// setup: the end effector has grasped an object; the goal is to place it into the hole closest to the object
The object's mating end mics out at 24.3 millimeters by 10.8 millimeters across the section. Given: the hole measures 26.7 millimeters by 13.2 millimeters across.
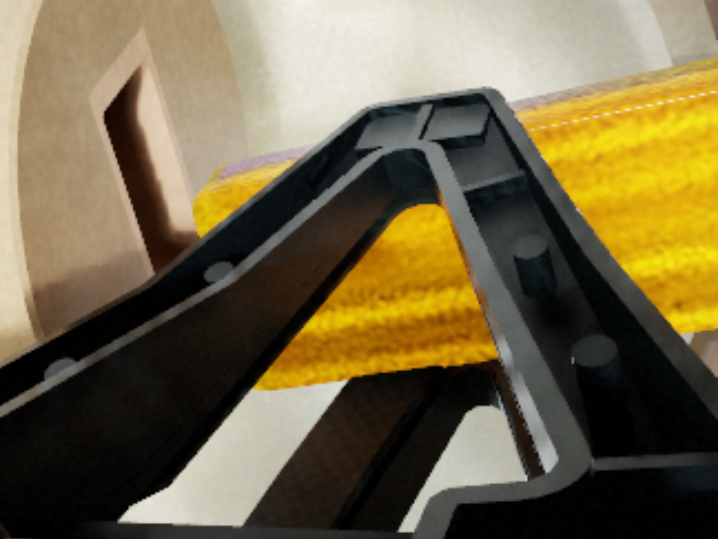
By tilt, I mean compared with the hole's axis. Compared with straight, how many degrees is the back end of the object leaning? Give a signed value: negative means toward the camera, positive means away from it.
+5°
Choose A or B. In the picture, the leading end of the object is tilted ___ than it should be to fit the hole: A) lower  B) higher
A
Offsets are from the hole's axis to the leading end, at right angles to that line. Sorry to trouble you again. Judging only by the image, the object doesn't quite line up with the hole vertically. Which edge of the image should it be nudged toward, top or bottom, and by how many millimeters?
Top, 10.0 mm
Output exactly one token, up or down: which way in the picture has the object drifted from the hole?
down
